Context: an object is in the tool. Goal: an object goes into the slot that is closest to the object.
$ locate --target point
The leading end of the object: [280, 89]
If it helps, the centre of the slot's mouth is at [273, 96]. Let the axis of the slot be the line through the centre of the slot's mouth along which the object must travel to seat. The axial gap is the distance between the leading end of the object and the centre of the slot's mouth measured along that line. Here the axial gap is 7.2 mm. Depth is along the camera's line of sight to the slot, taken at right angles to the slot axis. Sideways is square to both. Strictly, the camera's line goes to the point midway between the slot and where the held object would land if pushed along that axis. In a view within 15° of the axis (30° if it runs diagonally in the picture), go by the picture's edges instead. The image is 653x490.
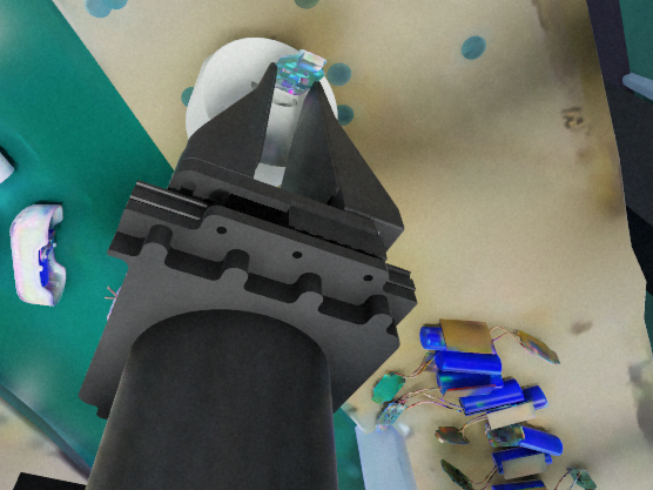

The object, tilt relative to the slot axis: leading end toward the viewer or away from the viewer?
Away

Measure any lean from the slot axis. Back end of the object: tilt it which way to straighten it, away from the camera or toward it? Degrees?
Away from the camera, 11°
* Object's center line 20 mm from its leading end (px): [295, 74]
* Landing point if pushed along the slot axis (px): [274, 96]
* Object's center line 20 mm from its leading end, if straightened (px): [297, 67]
